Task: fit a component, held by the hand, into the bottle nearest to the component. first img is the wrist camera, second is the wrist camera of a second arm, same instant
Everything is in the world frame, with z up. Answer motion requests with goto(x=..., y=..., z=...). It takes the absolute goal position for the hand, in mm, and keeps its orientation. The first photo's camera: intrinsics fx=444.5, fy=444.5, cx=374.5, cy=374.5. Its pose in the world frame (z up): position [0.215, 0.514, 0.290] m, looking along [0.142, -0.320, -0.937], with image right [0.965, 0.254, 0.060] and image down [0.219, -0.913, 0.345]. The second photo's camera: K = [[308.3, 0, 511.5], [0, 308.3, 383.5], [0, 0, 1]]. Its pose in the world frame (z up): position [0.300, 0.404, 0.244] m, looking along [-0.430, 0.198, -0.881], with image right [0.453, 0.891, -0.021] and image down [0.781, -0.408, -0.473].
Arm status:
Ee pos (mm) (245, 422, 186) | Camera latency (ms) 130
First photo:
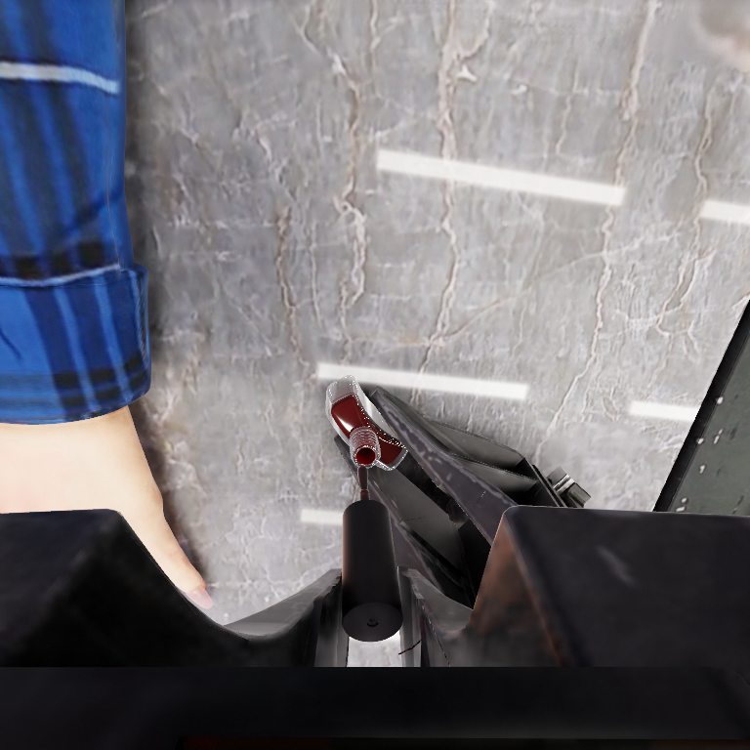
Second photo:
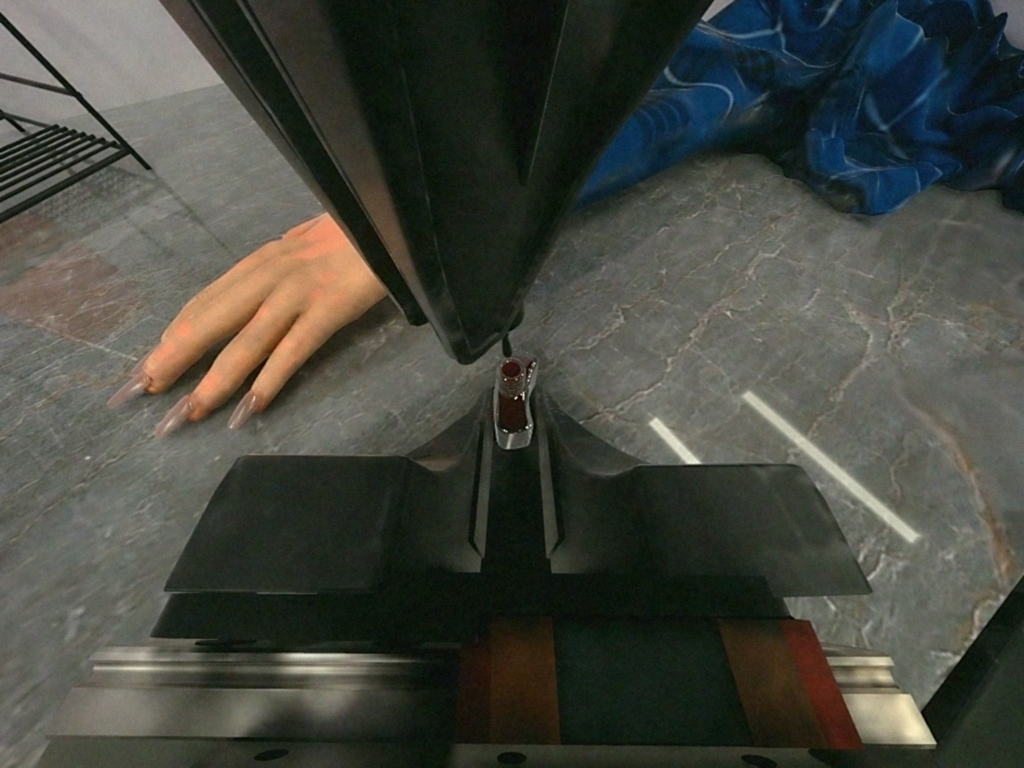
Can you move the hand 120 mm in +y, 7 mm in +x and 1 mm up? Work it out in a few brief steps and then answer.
Now at (245, 422, 186)
Move by (7, 120, 1)
x: 245 + 7 = 252
y: 422 + 120 = 542
z: 186 + 1 = 187
So: goto(x=252, y=542, z=187)

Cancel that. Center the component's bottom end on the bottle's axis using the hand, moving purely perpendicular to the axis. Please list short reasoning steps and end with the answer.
Now at (245, 422, 186)
Move by (2, 0, 0)
x: 245 + 2 = 247
y: 422 + 0 = 422
z: 186 + 0 = 186
So: goto(x=247, y=422, z=186)
